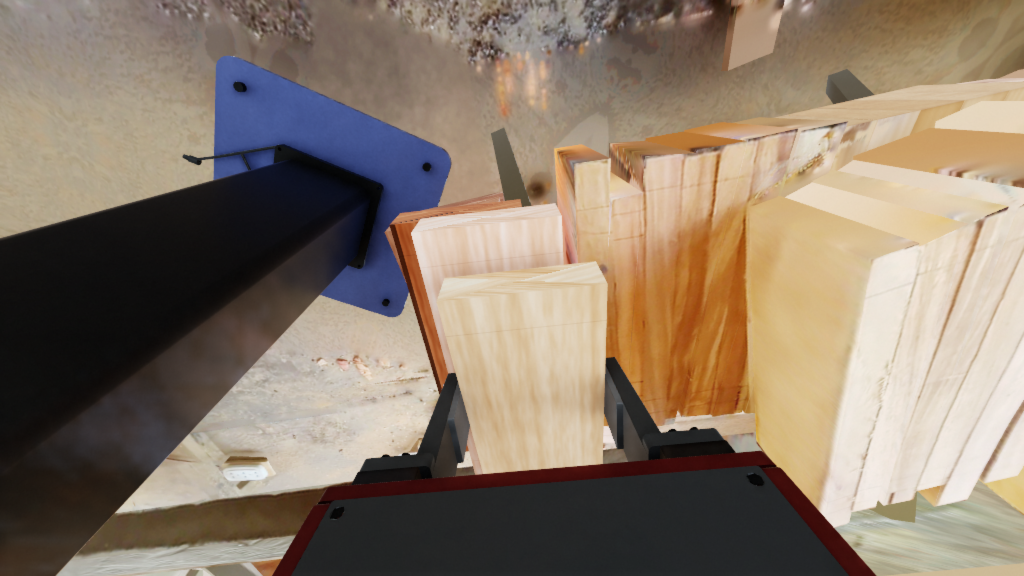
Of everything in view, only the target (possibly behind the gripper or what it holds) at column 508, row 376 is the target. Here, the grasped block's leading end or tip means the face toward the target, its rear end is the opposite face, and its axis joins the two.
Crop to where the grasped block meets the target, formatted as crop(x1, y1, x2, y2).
crop(220, 16, 780, 576)
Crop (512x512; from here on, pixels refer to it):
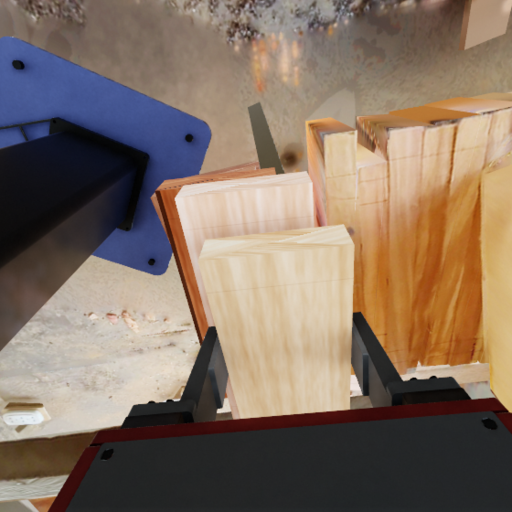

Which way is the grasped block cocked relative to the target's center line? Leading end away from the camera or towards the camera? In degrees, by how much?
towards, 1°

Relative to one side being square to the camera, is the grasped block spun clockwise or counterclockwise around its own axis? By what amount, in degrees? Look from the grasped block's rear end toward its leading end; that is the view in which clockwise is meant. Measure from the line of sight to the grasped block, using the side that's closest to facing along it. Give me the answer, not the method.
counterclockwise, 1°

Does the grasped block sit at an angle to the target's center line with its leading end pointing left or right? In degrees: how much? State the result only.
right, 1°

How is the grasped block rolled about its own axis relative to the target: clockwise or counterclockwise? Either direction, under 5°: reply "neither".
neither

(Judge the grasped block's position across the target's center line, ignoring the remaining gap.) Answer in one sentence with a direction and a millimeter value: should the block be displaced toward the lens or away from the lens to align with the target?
It should be displaced 20.1 mm toward the lens.

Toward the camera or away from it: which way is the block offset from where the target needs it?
Away

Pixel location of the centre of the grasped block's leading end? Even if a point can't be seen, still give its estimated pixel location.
(288, 358)

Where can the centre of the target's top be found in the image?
(264, 329)

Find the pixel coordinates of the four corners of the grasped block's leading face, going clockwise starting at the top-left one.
(205, 239), (343, 224), (342, 434), (255, 441)

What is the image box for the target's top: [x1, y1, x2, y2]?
[173, 182, 321, 421]

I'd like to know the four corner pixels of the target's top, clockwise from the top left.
(173, 197), (313, 182), (321, 413), (233, 421)

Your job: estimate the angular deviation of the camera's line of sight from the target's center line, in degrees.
43°

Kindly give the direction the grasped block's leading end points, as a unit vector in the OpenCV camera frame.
[-0.01, -0.50, 0.87]

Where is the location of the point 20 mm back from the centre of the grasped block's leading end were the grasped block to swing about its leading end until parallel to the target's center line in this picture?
(291, 383)

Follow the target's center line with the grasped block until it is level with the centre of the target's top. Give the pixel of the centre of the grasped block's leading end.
(287, 348)
